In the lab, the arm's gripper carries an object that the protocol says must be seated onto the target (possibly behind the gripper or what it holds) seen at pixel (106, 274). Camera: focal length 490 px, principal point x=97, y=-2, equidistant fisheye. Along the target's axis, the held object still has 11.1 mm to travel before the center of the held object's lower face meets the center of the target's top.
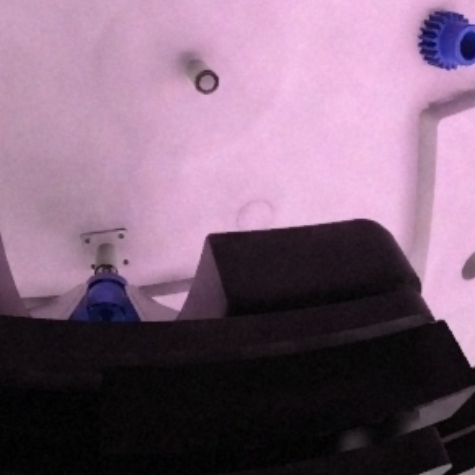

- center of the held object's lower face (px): x=106, y=287
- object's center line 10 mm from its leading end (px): x=106, y=307
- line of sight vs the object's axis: 41.3°
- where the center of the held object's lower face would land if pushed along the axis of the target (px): x=107, y=269
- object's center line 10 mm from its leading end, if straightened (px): x=106, y=305
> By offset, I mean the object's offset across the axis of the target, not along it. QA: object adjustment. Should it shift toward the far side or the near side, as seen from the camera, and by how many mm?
Far side, 2.3 mm
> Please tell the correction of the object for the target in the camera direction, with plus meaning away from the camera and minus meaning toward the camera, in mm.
+2.3 mm
